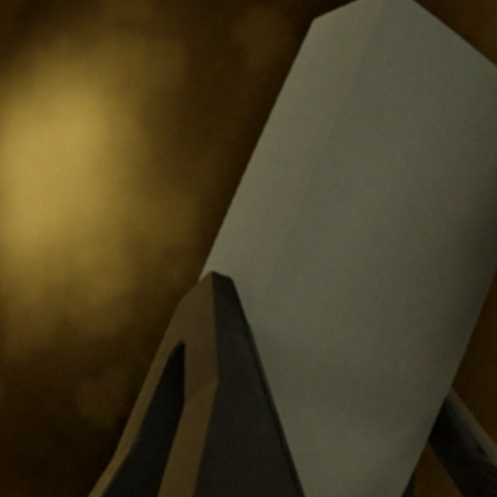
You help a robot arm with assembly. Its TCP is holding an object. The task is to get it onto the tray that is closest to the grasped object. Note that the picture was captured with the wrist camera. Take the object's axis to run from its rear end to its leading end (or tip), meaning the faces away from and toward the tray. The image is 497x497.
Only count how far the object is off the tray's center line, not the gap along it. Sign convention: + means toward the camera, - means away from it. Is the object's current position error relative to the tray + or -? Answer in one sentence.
The error is +.
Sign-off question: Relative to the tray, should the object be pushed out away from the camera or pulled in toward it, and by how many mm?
Out away from the camera, 1.5 mm
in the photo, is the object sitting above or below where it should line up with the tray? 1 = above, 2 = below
1
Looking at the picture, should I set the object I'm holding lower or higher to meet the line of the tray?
lower
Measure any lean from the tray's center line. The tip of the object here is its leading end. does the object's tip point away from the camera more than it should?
no
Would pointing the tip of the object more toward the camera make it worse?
Yes
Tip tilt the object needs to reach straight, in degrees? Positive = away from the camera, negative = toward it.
+6°
